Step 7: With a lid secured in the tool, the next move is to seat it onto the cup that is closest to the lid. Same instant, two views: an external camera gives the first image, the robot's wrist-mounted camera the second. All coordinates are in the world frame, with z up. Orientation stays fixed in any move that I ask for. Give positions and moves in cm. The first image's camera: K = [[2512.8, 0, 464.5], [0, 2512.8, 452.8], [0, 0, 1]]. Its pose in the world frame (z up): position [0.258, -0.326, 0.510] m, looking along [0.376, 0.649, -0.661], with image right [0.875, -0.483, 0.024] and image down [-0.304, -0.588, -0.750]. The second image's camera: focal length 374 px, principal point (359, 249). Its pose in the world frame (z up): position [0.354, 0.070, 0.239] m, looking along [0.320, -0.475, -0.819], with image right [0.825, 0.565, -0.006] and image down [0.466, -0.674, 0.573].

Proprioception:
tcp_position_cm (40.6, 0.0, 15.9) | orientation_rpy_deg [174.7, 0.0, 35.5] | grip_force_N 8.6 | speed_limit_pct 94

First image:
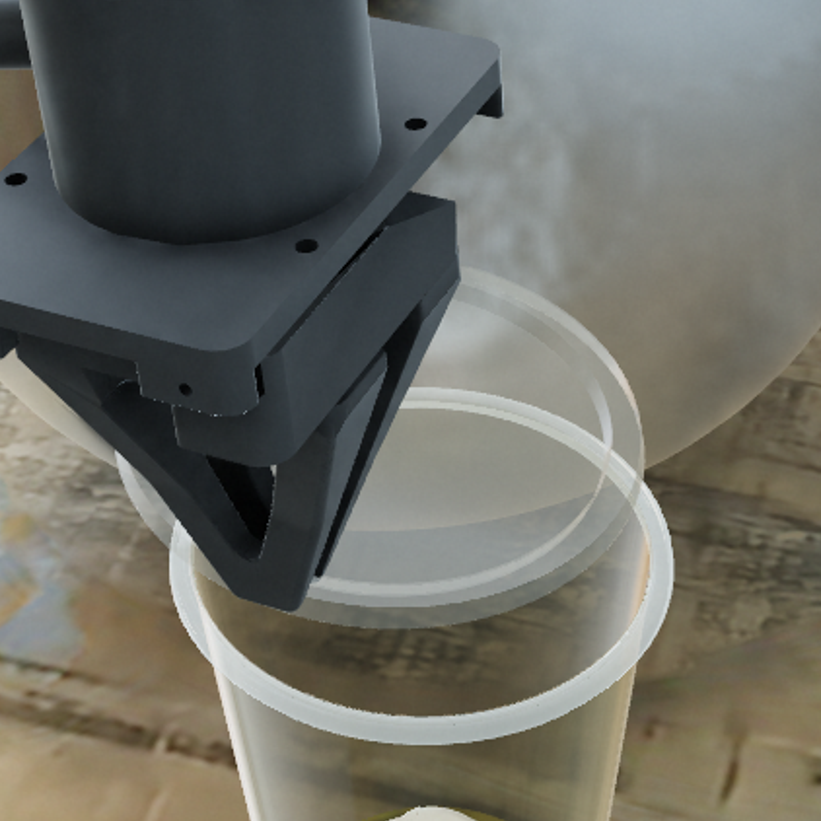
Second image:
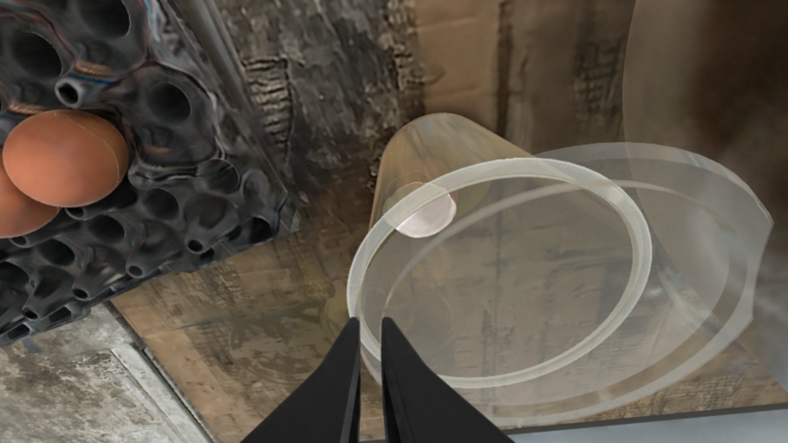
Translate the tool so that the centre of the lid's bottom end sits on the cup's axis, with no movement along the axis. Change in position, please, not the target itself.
(0.3, -1.4, 0.0)
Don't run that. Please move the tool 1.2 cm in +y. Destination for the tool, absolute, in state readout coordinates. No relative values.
(40.6, 1.2, 15.9)
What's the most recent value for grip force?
8.6 N
